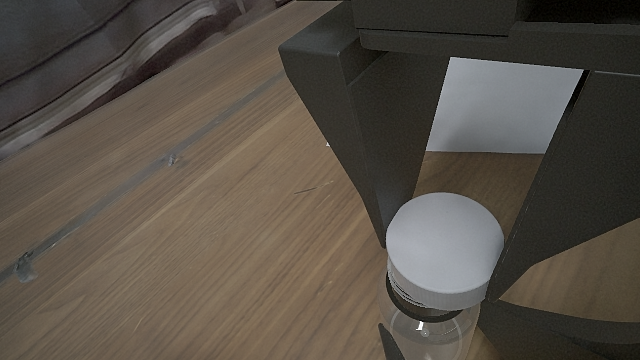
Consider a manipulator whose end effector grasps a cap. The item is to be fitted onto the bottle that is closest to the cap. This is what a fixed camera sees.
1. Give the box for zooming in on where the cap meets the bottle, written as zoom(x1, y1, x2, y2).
zoom(350, 160, 550, 360)
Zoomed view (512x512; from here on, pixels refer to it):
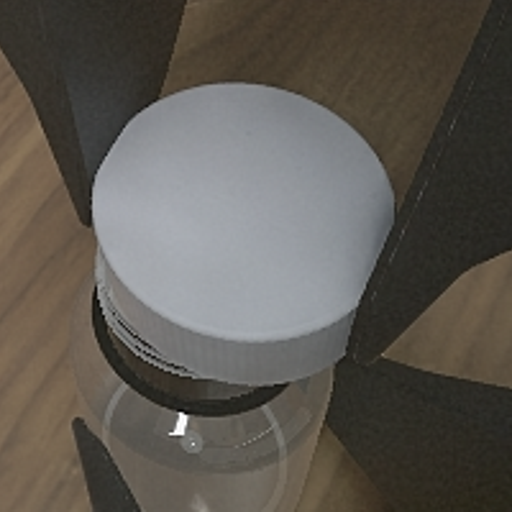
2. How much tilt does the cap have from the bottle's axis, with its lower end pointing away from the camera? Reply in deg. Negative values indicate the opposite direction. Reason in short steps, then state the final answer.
Lower end at (240, 261)
10 mm back along its center line: (239, 231)
If it were straight, that would be at (243, 222)
The difference has a component of 8.8 px toward the camera
At about 6.21 px/mm, that's 8.8 / 6.21 = 1.4 mm
Its back end leans asin(1.4 / 10) = 8° that way, so its lower end points away from the camera
Final answer: 8
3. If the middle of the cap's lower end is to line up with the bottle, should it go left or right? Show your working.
Lower end at (240, 261), bottle at (197, 260)
Gap along the axis ≈ 13.5 mm
Pushed straight on, it lands at (235, 307)
Its miss has a component of 41.2 px right
Scale that way ≈ 6.7 px/mm
Offset = 41.2 / 6.7 = 6.1 mm
Final answer: Left
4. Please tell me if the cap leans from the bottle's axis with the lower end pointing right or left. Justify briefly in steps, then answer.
Lower end at (240, 261)
10 mm back along its center line: (239, 231)
If it were straight, that would be at (243, 222)
The difference has a component of 4.0 px left
At about 7.93 px/mm, that's 4.0 / 7.93 = 0.5 mm
Its back end leans asin(0.5 / 10) = 3° that way, so its lower end points right
Final answer: Right
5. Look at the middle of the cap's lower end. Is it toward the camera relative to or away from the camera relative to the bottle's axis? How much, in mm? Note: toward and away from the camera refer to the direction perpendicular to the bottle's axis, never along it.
7.3 mm toward
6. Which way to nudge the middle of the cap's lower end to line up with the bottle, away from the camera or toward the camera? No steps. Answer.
Away
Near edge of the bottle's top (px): (190, 356)
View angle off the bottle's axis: 31°
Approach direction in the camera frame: [0.21, 0.71, 0.68]
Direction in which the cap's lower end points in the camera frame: [0.30, 0.60, 0.74]
